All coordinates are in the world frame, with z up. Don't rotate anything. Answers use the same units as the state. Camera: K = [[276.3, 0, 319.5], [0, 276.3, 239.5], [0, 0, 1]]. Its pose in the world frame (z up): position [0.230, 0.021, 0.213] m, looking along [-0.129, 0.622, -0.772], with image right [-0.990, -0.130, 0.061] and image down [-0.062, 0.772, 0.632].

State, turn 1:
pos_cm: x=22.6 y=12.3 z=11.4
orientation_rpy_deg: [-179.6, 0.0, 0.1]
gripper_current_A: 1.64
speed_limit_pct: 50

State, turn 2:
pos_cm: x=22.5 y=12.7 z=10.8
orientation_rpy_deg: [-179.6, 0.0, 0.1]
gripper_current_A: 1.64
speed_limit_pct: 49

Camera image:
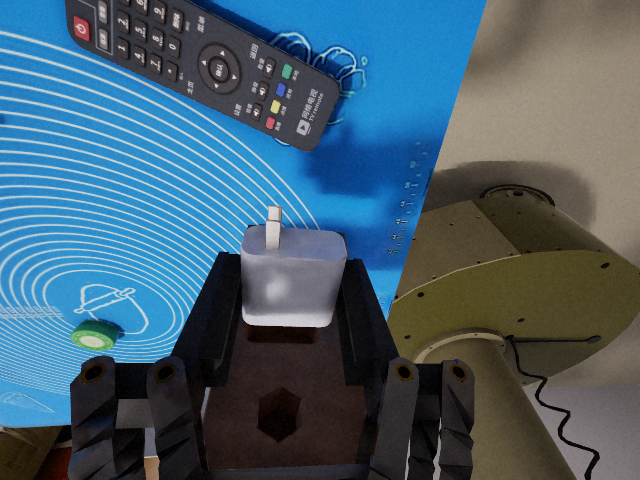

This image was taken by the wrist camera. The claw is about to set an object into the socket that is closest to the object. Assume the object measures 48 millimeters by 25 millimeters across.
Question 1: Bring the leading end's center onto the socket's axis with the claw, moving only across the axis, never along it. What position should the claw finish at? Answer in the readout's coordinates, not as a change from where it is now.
x=22.6 y=12.7 z=9.8

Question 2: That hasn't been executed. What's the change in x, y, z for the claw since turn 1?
x=-0.1 y=0.4 z=-0.6

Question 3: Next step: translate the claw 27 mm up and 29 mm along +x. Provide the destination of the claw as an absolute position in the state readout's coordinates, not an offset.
x=25.4 y=12.7 z=13.5
